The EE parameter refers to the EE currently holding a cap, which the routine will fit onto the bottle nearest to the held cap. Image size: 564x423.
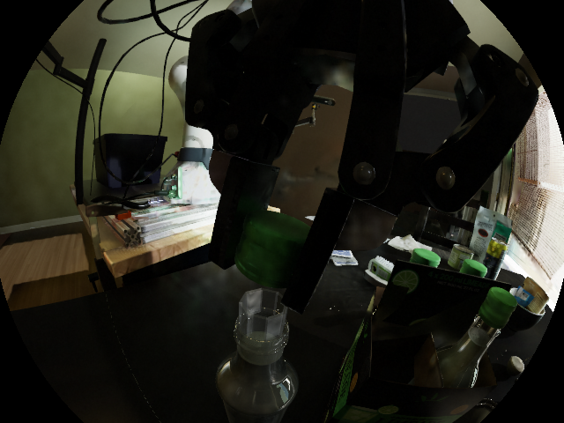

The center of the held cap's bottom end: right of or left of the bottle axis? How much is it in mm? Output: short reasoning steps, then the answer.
Leading end at (268, 266), bottle at (264, 302)
Gap along the axis ≈ 17.4 mm
Pushed straight on, it lands at (264, 302)
Its miss has a component of 0.4 px right
Scale that way ≈ 2.49 px/mm
Offset = 0.4 / 2.49 = 0.2 mm
Answer: right, 0.2 mm
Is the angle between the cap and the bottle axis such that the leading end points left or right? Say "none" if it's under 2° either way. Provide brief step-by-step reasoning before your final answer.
Leading end at (268, 266)
10 mm back along its center line: (276, 242)
If it were straight, that would be at (270, 241)
The difference has a component of 5.9 px right
At about 2.93 px/mm, that's 5.9 / 2.93 = 2.0 mm
Its upper end leans asin(2.0 / 10) = 12° that way, so its leading end points left
Answer: left
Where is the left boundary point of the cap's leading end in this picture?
(234, 256)
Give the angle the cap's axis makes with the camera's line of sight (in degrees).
60°
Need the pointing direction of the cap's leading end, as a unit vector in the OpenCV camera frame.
[-0.31, 0.92, 0.24]
